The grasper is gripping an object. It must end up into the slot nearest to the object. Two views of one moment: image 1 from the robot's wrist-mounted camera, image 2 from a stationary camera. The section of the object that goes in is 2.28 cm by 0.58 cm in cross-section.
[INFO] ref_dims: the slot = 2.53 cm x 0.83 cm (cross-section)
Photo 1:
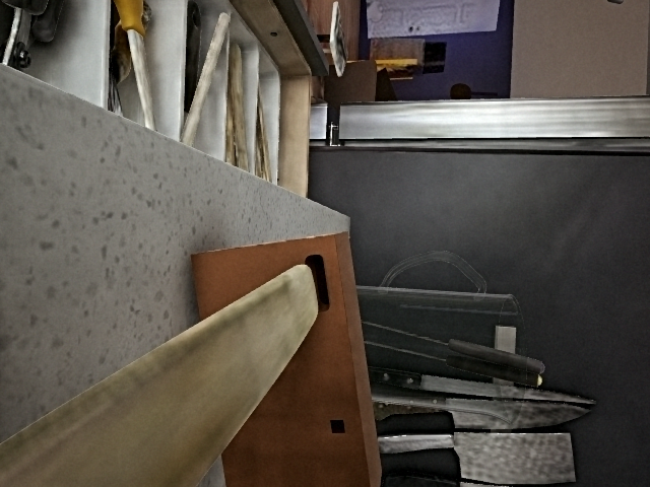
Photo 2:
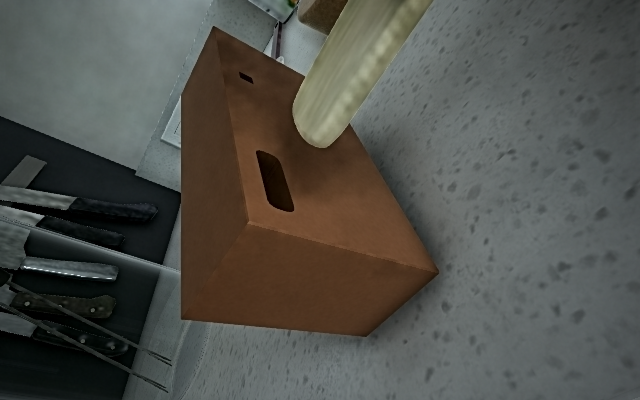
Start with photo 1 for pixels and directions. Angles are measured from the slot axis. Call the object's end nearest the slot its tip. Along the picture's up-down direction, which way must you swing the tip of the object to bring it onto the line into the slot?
Downward
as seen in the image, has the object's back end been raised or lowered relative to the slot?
it's been lowered.
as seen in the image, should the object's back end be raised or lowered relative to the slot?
it should be raised.
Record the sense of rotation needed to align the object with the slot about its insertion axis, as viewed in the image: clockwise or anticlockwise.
clockwise
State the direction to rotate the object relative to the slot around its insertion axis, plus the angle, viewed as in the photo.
clockwise, 2°
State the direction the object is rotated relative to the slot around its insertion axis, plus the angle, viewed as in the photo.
counterclockwise, 2°
